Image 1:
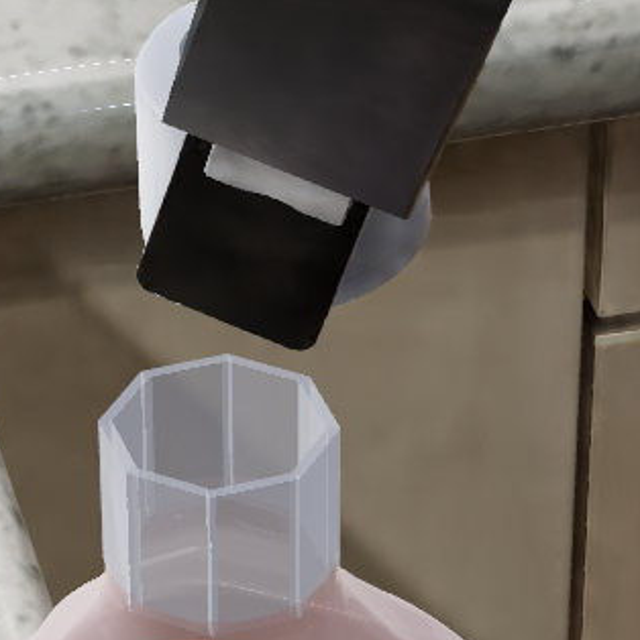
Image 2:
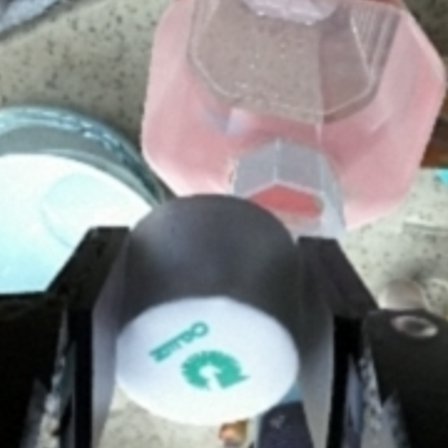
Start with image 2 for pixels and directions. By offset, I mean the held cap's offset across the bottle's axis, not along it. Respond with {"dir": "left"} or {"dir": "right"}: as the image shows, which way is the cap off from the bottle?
{"dir": "left"}
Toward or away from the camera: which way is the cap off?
Toward the camera
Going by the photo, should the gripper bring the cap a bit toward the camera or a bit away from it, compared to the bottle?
A bit away from the camera, 4.4 mm.
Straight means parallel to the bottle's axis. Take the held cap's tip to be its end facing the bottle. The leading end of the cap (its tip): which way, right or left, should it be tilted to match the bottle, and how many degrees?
Right, 6°
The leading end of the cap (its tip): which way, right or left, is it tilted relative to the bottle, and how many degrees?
Left, 6°
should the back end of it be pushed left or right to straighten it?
left
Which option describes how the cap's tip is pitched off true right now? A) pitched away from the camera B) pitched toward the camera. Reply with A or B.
B
